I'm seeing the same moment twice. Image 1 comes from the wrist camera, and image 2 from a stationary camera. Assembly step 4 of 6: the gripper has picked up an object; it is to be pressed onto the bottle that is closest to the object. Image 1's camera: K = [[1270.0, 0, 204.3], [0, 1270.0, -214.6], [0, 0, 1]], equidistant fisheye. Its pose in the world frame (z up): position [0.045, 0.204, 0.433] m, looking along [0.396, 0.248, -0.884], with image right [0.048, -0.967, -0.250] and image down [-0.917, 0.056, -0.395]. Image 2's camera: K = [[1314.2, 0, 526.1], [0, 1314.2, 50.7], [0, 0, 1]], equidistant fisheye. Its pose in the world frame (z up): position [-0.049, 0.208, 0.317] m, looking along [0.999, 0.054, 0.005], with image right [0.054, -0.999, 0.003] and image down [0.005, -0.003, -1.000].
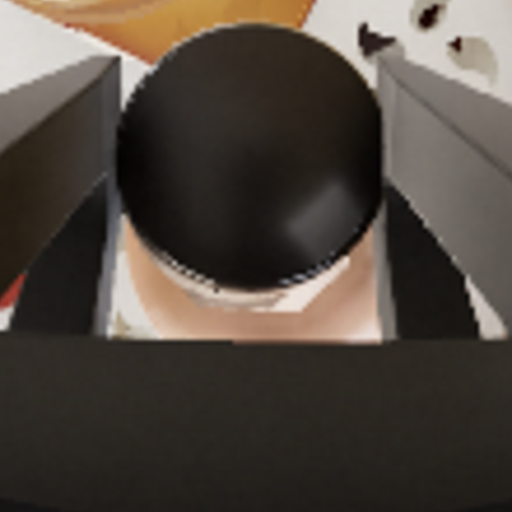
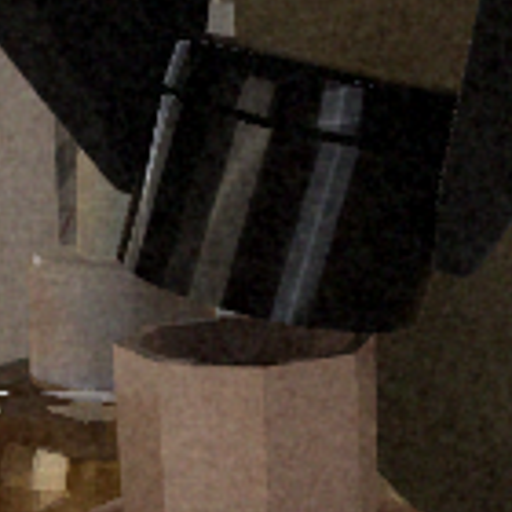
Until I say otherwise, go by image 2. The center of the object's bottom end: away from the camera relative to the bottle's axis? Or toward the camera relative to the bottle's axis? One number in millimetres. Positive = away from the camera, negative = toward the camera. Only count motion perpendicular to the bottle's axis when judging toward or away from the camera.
3
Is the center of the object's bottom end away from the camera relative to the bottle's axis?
yes
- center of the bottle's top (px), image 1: [238, 218]
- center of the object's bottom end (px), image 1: [243, 180]
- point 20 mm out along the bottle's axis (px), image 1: [191, 202]
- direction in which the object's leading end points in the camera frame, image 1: [0.03, 0.41, 0.91]
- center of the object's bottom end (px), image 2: [269, 284]
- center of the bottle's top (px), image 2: [244, 337]
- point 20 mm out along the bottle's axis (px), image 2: [241, 94]
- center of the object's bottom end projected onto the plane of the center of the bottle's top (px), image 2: [270, 328]
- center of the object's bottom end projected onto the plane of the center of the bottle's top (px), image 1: [250, 184]
